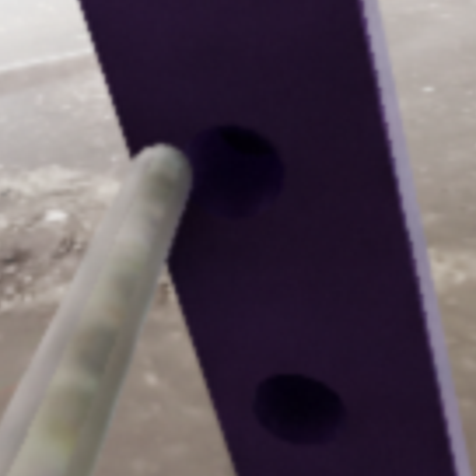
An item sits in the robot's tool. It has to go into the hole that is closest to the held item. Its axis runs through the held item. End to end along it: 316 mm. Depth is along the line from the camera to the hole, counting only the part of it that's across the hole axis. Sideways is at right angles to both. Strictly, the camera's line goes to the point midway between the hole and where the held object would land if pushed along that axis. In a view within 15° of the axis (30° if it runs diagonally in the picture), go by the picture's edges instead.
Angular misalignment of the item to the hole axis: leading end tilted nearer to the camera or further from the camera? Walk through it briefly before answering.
Leading end at [165, 164]
30 mm back along its center line: [95, 343]
If it were straight, that would be at [66, 313]
The difference has a component of 13.0 px further from the camera
At about 8.75 px/mm, that's 13.0 / 8.75 = 1.5 mm
Its tail end leans asin(1.5 / 30) = 3° that way, so its leading end points nearer to the camera
Answer: Nearer

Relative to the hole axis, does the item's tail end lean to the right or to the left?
Right

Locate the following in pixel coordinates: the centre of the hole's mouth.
[230, 173]

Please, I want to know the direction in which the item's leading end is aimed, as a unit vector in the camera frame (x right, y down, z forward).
[0.28, -0.50, 0.82]

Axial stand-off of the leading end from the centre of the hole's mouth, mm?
2.3 mm

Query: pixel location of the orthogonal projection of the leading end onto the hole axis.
[227, 181]

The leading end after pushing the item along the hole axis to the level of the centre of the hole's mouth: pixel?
[170, 156]

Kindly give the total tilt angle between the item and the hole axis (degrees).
7
